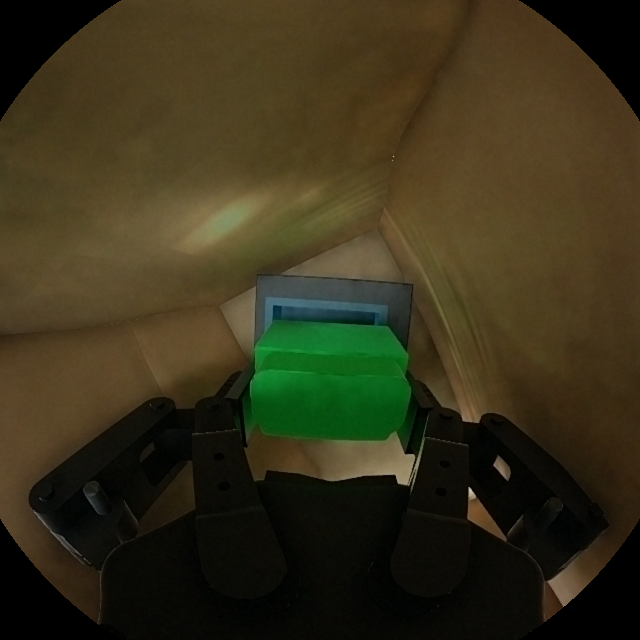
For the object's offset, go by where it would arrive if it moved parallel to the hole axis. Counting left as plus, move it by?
6 mm
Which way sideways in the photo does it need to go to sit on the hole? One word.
left
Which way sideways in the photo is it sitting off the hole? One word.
right
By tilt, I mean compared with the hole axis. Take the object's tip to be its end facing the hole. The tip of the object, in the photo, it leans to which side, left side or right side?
left
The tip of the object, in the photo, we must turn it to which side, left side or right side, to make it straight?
right
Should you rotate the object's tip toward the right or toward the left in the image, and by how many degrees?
Toward the right, 7°
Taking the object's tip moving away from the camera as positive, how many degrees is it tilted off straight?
-8°
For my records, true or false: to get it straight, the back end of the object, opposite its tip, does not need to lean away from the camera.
True
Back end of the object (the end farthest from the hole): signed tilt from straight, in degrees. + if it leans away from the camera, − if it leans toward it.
8°
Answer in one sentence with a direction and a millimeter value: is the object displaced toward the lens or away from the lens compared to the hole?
It is displaced 4 mm away from the lens.
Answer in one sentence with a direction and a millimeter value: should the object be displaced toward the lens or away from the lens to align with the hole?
It should be displaced 4 mm toward the lens.
